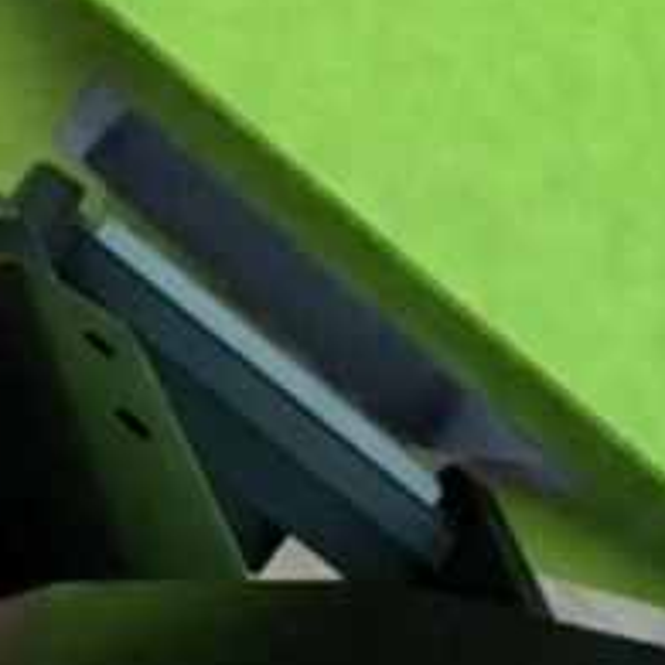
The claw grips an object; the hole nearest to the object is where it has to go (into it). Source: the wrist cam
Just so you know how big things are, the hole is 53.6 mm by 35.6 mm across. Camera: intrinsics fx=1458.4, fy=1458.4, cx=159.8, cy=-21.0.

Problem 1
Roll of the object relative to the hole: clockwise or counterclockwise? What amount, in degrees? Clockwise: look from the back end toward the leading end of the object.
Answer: 1 degree clockwise
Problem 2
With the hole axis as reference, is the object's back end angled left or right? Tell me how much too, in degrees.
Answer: 1 degree left
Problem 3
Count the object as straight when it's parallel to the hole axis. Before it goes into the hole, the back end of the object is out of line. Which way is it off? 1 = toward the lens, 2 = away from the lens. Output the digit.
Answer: 2
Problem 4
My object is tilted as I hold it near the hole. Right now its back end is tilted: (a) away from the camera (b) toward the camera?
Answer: a
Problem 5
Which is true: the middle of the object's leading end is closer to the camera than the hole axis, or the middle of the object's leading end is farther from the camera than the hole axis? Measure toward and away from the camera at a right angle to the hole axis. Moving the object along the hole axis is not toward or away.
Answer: Farther
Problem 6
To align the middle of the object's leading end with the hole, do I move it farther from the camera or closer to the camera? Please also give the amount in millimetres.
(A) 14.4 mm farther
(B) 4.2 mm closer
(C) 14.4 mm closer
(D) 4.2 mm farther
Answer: B
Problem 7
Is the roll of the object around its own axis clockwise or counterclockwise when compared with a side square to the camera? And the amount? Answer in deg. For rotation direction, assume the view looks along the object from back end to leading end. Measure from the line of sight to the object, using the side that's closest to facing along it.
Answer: 12 degrees clockwise
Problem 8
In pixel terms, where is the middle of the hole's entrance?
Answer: [289, 296]
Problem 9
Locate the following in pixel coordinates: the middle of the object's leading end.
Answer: [261, 332]
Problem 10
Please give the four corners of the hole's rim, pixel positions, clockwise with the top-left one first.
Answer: [127, 106], [553, 465], [421, 450], [78, 160]
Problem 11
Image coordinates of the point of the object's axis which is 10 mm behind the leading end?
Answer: [205, 406]
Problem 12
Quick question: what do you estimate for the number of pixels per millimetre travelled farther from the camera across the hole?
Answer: 2.0
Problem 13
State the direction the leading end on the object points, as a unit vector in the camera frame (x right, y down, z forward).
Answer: [0.62, -0.77, 0.12]
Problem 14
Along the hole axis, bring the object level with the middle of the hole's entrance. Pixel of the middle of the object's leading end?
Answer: [284, 302]
